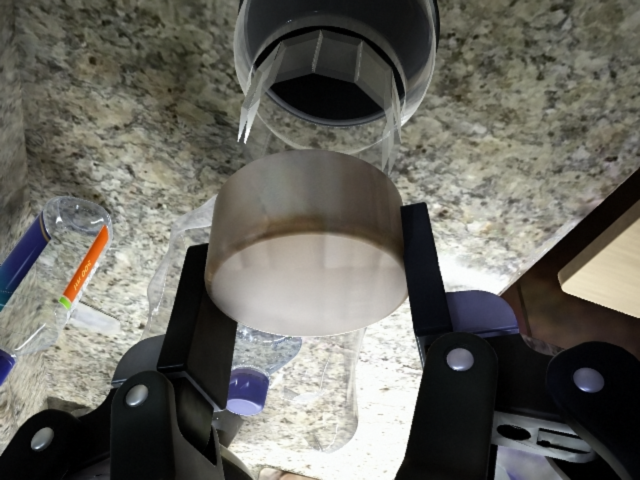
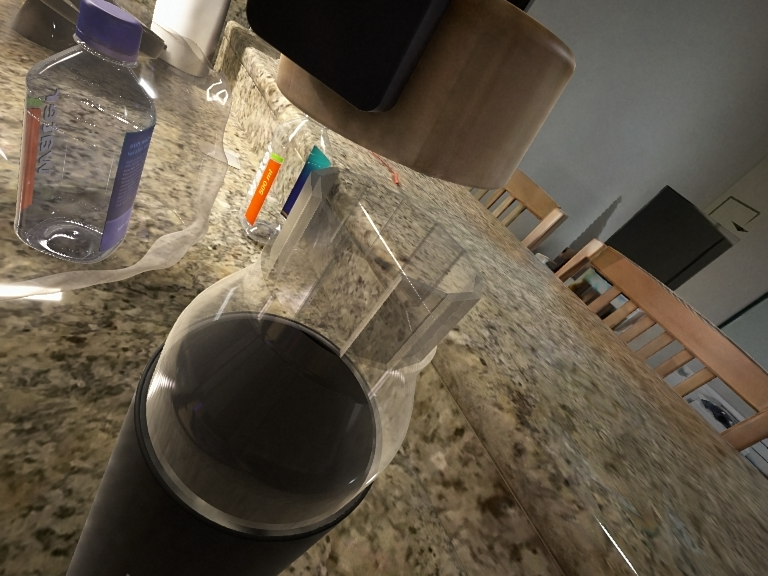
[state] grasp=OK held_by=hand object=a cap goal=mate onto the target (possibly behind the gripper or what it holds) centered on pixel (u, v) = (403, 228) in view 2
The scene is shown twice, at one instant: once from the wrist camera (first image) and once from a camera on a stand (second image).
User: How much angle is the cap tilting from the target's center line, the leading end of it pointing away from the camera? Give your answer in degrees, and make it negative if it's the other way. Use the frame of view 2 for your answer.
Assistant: 3
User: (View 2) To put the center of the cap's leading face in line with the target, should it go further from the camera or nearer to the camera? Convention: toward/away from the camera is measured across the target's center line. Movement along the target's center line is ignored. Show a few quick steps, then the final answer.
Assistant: View 2: leading end at (397, 131), target at (403, 228)
View 1: leading end at (309, 217), target at (318, 143)
Let g be the gap along the axis, d the offset away from view 2's camera, and s the offset to the right in view 2
s ≈ -12.0 mm
In view 2 it looks 15.1 mm out along the axis: 0.95 g + 0.32 d + 0.03 s = 15.1
In view 1 it looks 1.2 mm across the axis (right is positive): -0.82 d - 0.57 s = 1.2
Solving: g = 14.0 mm, d = 6.9 mm
Answer: nearer
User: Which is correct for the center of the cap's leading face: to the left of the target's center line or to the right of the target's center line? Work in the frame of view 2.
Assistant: left
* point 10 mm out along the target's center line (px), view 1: (313, 166)
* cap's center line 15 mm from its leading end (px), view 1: (309, 264)
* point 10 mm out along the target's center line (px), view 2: (431, 188)
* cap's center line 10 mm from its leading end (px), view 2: (417, 80)
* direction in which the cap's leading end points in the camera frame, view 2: [-0.37, 0.76, 0.53]
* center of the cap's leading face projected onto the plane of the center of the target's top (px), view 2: (362, 188)
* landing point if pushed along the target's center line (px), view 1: (314, 184)
